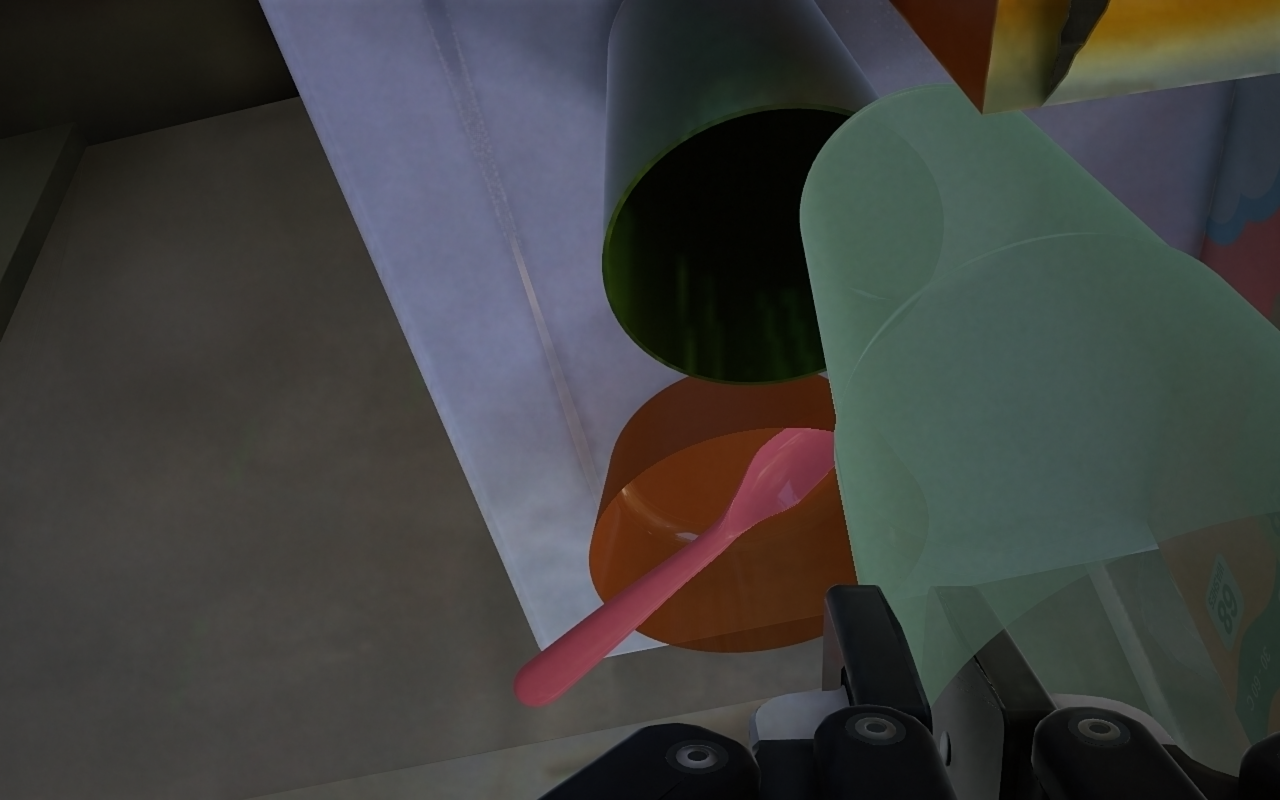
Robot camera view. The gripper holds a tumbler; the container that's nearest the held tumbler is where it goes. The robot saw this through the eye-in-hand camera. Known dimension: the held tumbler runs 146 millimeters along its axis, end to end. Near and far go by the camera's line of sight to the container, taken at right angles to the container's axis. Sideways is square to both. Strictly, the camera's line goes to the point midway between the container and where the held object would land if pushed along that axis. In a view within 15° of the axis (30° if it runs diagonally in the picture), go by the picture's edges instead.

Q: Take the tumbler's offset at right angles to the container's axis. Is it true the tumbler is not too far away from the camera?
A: Yes

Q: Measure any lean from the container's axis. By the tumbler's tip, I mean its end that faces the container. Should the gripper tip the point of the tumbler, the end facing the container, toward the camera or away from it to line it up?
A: Toward the camera

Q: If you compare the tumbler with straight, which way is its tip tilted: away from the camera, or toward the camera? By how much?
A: Away from the camera, 7 degrees

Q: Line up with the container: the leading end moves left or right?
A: Left

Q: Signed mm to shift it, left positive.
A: 34.3 mm

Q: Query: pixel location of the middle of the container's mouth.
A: [773, 256]

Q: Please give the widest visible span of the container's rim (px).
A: 337 px

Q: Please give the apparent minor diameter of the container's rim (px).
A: 263 px

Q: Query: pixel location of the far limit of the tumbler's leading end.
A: [951, 292]

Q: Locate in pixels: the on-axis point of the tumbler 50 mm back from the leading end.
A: [989, 323]

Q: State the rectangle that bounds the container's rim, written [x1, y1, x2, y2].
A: [607, 108, 939, 380]

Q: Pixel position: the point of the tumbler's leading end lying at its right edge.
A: [1040, 150]

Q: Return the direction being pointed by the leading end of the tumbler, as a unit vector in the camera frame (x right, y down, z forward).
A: [-0.07, -0.59, 0.81]

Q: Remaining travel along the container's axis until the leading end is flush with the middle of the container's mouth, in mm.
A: 4.6 mm

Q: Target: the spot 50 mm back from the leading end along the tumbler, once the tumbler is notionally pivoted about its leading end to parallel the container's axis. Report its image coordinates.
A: [989, 349]

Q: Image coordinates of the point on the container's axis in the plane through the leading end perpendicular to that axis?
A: [776, 269]

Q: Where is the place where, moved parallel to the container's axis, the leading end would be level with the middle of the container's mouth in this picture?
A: [915, 186]
